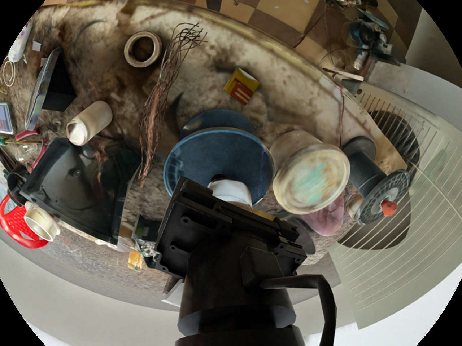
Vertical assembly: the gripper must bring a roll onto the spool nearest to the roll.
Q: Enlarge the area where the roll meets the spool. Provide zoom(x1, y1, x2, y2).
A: zoom(140, 80, 360, 300)
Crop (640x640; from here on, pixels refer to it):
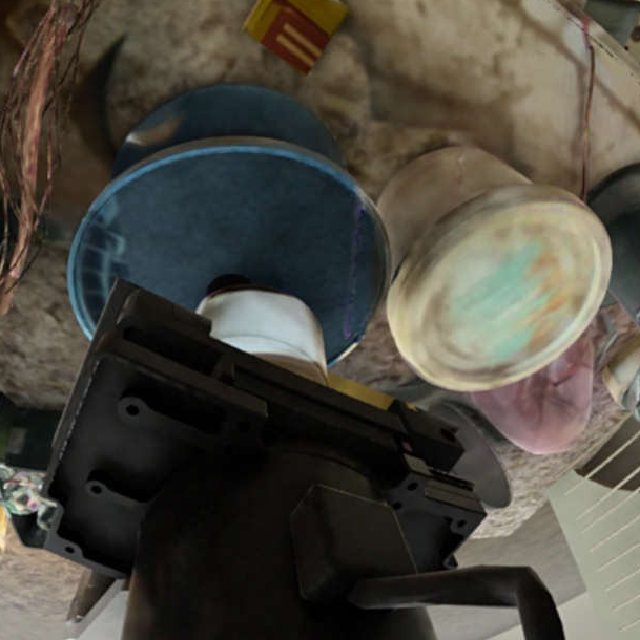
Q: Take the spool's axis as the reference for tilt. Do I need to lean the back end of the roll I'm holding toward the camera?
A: No.
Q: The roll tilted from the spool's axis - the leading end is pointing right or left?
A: right
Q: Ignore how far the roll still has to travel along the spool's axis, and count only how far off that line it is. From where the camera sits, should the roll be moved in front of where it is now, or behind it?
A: in front
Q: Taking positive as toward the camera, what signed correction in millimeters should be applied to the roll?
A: +13.2 mm
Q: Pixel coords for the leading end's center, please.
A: (256, 335)
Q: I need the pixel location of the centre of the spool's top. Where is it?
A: (232, 293)
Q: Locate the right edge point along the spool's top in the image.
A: (386, 278)
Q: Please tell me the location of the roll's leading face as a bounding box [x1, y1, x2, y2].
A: [192, 282, 322, 378]
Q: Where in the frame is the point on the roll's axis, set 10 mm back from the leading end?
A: (252, 352)
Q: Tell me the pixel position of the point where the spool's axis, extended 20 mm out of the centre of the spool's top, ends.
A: (235, 328)
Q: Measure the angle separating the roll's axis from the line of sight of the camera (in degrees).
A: 44
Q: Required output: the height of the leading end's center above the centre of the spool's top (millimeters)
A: 11.8
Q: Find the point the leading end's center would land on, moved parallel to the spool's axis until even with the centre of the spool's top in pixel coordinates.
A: (254, 315)
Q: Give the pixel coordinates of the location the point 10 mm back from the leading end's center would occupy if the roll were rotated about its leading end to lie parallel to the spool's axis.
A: (258, 353)
